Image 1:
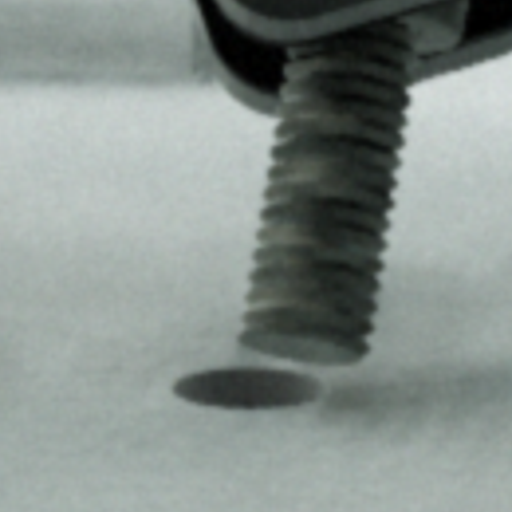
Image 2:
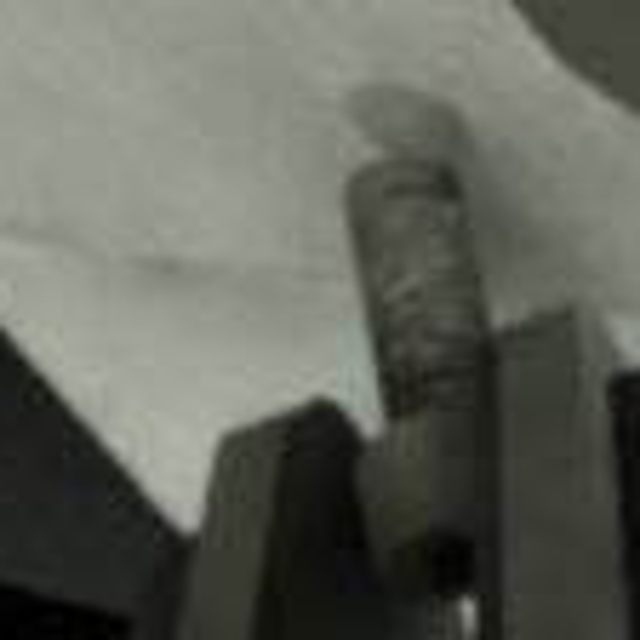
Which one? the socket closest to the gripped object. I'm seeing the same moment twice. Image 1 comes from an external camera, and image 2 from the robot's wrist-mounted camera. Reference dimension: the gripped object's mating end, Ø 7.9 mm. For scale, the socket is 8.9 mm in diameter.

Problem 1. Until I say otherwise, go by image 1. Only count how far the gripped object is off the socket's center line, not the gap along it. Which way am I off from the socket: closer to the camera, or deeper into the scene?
Closer to the camera.
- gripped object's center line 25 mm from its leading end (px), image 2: [468, 520]
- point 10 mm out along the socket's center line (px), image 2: [359, 251]
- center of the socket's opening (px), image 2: [408, 126]
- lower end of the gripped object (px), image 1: [303, 349]
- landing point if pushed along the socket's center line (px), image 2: [413, 155]
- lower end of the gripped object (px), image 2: [401, 186]
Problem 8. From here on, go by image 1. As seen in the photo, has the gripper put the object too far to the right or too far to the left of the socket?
It has put it too far to the right.
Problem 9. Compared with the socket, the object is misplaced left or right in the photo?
Right
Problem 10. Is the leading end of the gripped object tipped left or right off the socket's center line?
left
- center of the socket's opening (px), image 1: [250, 386]
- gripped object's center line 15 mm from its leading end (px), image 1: [344, 105]
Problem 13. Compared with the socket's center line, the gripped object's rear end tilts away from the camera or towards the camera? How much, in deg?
away, 27 deg
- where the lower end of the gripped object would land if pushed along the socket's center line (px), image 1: [303, 392]
